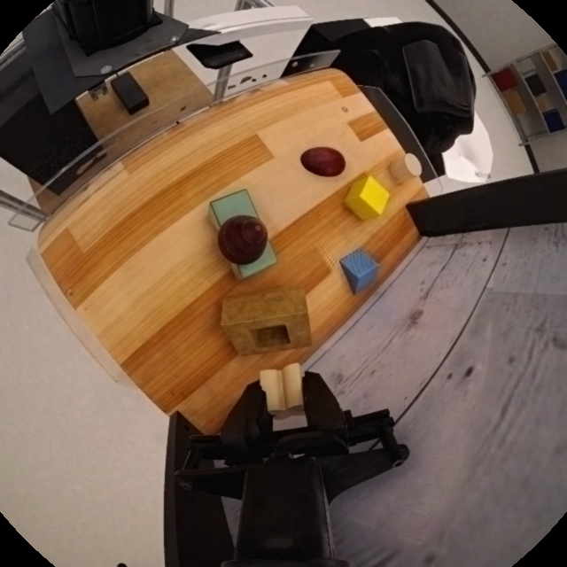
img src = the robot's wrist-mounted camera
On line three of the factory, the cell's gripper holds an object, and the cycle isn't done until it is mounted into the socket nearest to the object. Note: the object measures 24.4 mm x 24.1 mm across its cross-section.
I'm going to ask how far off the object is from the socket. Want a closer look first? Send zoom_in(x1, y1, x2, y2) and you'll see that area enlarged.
zoom_in(200, 270, 340, 410)
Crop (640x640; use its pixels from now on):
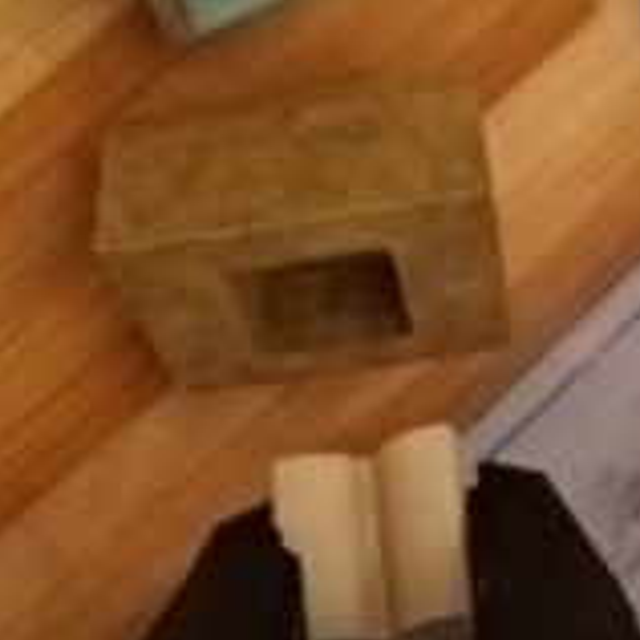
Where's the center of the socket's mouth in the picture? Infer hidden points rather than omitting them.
(321, 306)
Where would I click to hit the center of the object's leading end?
(384, 476)
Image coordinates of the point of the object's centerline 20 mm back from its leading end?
(400, 614)
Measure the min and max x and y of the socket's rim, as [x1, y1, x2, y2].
[220, 247, 413, 357]
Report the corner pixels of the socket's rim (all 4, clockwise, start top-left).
(220, 273), (389, 247), (413, 334), (261, 357)
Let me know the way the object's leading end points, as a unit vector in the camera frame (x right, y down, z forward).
[-0.10, -0.70, 0.71]
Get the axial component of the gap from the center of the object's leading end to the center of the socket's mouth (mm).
31.2 mm
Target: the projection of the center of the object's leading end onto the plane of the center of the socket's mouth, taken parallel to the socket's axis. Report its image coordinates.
(367, 288)
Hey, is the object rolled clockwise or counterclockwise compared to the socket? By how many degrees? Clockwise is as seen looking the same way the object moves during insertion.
counterclockwise, 9°
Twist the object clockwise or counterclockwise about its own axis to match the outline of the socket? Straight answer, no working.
clockwise
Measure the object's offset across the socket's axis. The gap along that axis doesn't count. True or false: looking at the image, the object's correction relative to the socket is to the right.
False
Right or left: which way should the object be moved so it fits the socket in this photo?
left
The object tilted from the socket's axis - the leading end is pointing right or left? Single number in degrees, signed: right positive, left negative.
-1
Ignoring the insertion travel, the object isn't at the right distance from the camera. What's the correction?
Move it farther from the camera.
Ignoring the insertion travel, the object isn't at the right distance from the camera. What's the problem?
It's too close to the camera.
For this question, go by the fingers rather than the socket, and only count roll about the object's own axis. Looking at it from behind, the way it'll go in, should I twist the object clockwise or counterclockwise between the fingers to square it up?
clockwise
